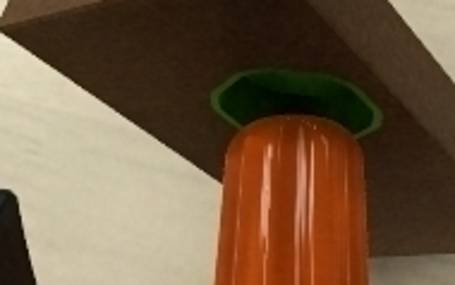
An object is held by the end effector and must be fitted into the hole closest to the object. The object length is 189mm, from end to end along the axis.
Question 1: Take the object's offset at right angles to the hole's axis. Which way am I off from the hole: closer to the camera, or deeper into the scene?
Deeper into the scene.
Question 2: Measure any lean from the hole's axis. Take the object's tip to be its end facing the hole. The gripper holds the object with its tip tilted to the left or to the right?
The tip is tilted to the left.
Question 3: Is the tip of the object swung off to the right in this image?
No.
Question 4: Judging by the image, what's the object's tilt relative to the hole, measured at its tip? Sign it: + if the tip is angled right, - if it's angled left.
-5.5°
